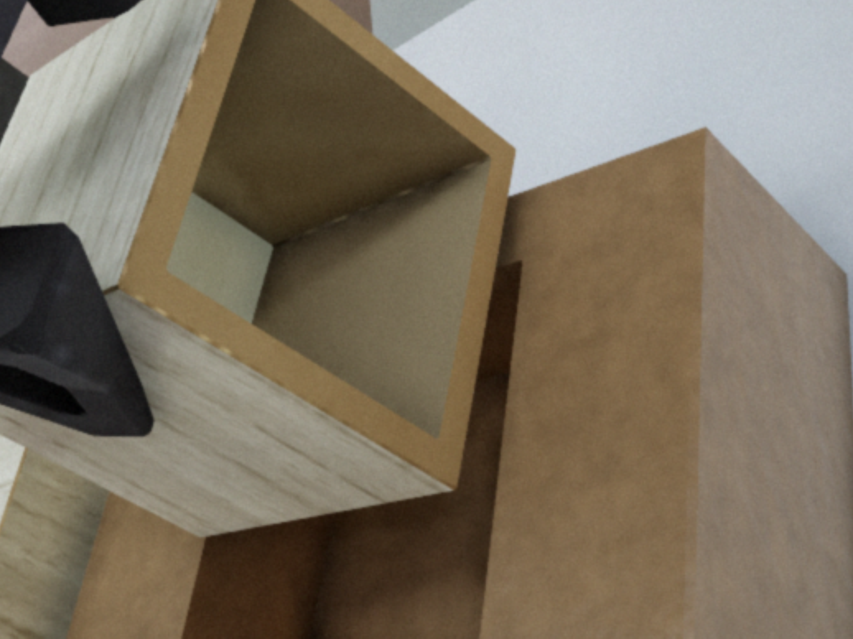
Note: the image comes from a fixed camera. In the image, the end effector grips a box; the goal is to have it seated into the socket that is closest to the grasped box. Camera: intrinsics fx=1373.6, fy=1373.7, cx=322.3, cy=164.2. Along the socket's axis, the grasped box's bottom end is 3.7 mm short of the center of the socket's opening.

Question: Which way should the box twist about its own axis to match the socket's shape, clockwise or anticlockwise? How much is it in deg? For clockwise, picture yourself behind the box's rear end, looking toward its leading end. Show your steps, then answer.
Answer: Across its leading end, its midline runs from (316, 517) to (391, 199)
Matched to the socket, that would run from (323, 516) to (385, 202)
So it's rolled about 3° clockwise
Answer: anticlockwise, 3°

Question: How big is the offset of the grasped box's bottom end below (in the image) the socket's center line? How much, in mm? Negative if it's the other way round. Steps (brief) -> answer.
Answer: Leading end at (356, 347), socket at (345, 471)
Gap along the axis ≈ 3.7 mm
Pushed straight in, it lands at (367, 354)
Its miss has a component of 109.2 px toward the top of the picture
Scale that way ≈ 4.44 px/mm
Offset = 109.2 / 4.44 = 24.6 mm
Answer: -24.6

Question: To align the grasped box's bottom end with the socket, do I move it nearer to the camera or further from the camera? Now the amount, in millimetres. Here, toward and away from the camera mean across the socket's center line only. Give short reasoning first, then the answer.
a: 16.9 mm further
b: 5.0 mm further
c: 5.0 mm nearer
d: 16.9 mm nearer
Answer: Leading end at (356, 347), socket at (345, 471)
Gap along the axis ≈ 3.7 mm
Pushed straight in, it lands at (367, 354)
Its miss has a component of 46.3 px further from the camera
Scale that way ≈ 2.74 px/mm
Offset = 46.3 / 2.74 = 16.9 mm
Answer: d

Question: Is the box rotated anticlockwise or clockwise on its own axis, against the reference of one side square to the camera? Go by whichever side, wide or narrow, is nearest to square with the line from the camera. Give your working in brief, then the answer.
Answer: Across its leading end, its midline runs from (316, 517) to (391, 199)
Square to the camera, that would run from (259, 502) to (451, 195)
So it's rolled about 32° anticlockwise
Answer: anticlockwise

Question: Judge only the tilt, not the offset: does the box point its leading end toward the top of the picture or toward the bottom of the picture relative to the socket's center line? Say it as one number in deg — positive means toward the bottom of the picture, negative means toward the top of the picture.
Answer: -2

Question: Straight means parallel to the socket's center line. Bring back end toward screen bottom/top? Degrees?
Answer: Toward screen top, 2°

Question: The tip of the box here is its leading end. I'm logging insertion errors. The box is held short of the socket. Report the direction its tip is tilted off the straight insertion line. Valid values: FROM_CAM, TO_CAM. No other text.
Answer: TO_CAM

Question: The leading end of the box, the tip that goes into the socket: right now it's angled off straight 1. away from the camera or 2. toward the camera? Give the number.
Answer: 2
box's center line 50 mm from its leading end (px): (192, 241)
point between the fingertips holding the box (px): (184, 243)
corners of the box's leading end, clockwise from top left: (283, 243), (518, 148), (458, 491), (200, 538)
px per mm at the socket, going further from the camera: 2.9
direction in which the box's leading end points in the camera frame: [0.72, 0.52, 0.46]
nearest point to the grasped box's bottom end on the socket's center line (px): (334, 464)
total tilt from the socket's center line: 4°
